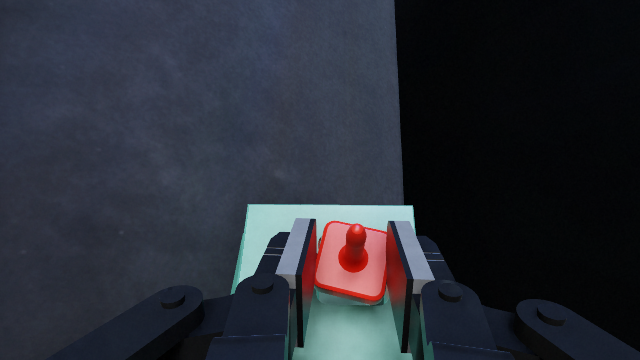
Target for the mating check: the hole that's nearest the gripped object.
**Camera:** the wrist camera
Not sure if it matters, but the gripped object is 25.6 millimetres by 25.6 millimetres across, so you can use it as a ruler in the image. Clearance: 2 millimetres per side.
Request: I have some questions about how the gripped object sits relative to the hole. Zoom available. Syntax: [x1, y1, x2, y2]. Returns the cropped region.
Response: [270, 220, 410, 360]
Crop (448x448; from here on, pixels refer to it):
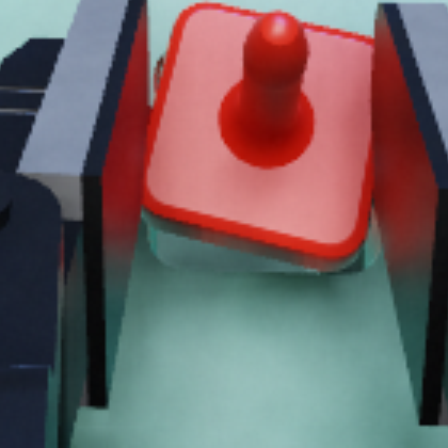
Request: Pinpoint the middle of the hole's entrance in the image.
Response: (263, 152)
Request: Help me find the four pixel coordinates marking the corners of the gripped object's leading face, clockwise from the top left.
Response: (181, 15), (391, 61), (356, 281), (127, 224)
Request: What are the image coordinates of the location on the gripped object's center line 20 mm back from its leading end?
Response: (271, 85)
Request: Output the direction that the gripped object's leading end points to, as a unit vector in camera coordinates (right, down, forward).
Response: [0.04, 0.48, 0.88]
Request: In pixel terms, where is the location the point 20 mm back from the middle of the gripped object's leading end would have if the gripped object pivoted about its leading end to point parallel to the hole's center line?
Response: (268, 89)
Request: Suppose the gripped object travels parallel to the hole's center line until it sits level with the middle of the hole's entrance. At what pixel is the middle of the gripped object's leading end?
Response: (260, 176)
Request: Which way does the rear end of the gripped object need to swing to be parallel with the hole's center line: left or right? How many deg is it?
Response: 1 deg left
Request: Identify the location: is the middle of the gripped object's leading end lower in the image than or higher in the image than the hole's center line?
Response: lower
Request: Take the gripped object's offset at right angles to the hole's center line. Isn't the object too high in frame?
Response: No
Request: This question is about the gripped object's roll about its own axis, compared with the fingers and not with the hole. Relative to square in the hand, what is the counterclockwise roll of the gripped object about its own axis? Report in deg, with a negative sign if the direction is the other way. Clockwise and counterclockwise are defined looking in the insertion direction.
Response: -11
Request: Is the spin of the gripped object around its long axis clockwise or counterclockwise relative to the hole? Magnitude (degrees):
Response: 12 deg clockwise
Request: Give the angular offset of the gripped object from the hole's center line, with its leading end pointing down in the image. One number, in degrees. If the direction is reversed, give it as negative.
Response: 1
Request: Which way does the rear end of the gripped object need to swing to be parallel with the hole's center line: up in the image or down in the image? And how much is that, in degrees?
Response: 1 deg down
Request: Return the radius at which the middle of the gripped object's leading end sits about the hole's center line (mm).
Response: 3.1
